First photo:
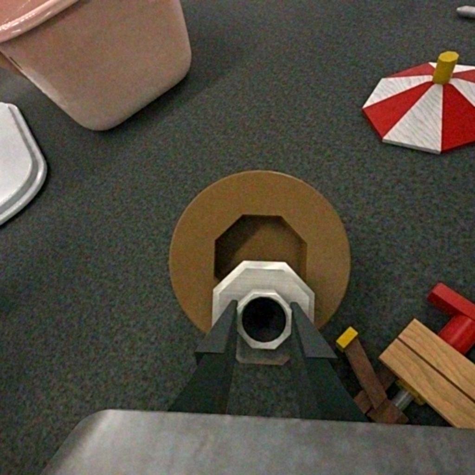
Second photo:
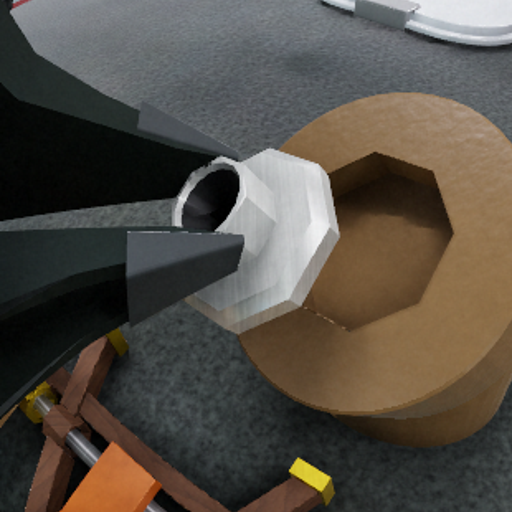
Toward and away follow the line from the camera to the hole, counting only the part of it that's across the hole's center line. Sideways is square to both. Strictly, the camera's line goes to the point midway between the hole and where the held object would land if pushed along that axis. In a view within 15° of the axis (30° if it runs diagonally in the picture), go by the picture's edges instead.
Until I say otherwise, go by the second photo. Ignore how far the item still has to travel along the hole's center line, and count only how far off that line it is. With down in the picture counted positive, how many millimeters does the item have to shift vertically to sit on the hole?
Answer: -17.5 mm

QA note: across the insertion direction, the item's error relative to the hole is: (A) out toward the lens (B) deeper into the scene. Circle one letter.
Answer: B

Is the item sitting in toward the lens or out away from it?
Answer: out

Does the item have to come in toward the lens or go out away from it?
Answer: in

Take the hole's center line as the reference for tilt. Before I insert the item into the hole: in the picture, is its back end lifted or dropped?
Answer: Lifted

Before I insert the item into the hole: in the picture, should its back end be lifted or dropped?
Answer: Dropped

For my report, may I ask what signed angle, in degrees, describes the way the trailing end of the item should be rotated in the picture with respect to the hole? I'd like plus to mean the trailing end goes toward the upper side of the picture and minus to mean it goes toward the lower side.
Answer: -4°
